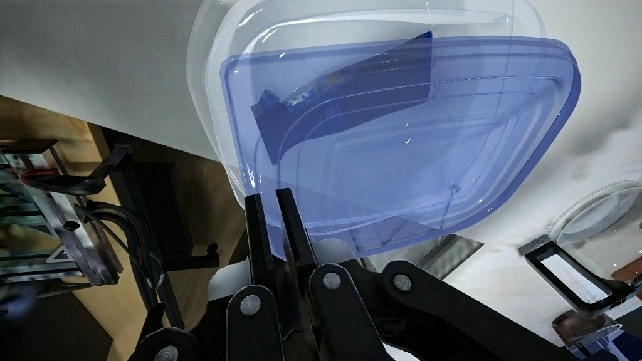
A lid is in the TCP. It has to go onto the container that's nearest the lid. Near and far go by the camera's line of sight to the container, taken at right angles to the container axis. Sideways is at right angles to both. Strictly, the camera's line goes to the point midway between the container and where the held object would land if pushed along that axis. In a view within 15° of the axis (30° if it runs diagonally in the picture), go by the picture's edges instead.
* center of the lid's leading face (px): (413, 173)
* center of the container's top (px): (385, 137)
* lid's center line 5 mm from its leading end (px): (418, 179)
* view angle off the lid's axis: 53 degrees
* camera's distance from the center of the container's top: 12.8 cm
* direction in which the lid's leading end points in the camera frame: [-0.28, -0.63, 0.72]
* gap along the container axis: 9.5 mm
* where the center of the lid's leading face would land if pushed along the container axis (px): (404, 163)
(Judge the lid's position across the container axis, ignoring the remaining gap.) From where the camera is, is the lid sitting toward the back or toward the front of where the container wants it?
back
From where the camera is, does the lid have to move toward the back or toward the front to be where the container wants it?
front
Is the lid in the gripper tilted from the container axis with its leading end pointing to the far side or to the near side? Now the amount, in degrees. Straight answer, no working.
near side, 6 degrees
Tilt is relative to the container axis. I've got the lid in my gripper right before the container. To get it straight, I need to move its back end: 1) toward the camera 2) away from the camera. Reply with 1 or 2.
1
